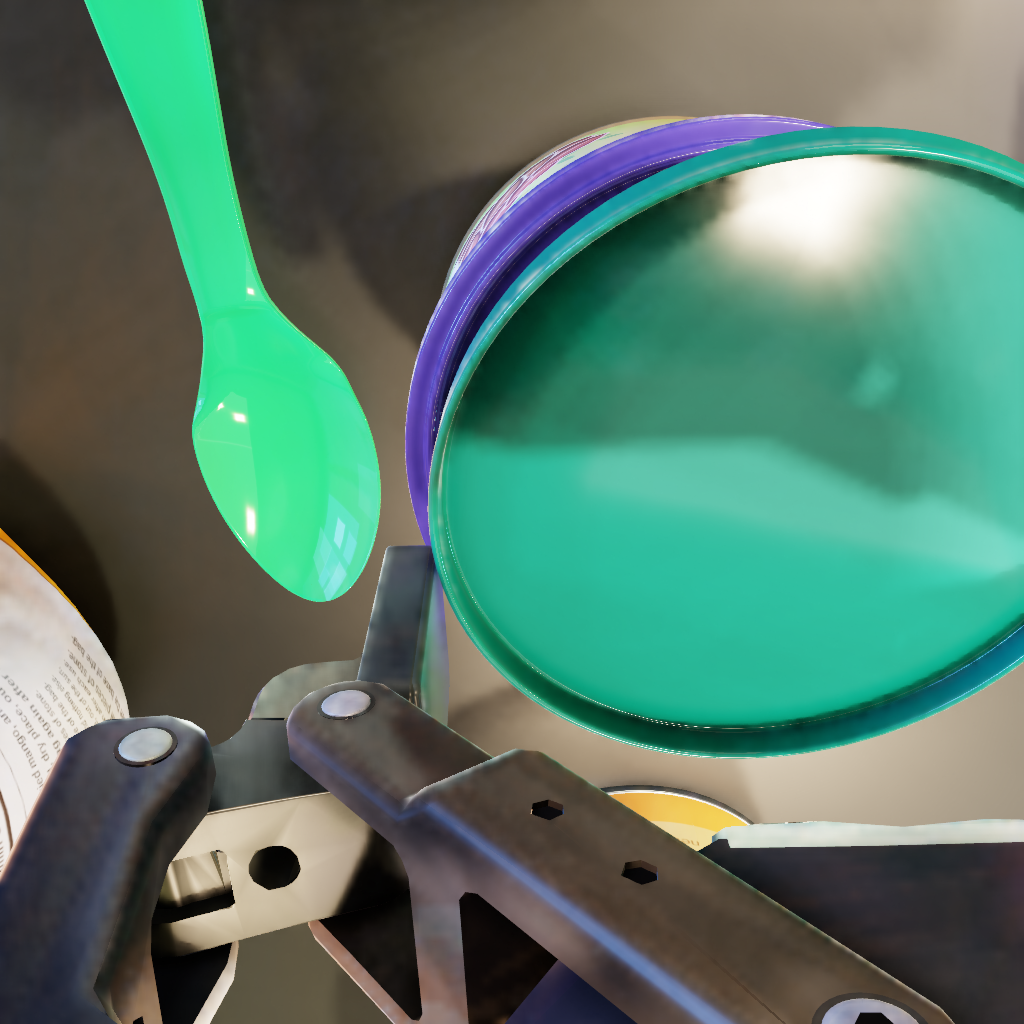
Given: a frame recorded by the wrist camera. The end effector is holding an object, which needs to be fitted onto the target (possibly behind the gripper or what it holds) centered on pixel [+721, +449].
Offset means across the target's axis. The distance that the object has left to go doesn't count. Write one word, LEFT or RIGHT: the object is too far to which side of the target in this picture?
RIGHT

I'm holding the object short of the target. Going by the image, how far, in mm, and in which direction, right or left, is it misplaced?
3.9 mm, right

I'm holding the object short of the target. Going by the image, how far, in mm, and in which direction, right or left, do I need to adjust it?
3.9 mm, left

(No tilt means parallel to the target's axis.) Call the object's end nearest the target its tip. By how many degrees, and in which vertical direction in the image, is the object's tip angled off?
10° up

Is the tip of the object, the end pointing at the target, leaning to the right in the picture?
Yes

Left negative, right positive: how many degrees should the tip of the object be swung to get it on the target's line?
-3°

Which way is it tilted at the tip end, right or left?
right

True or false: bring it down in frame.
True
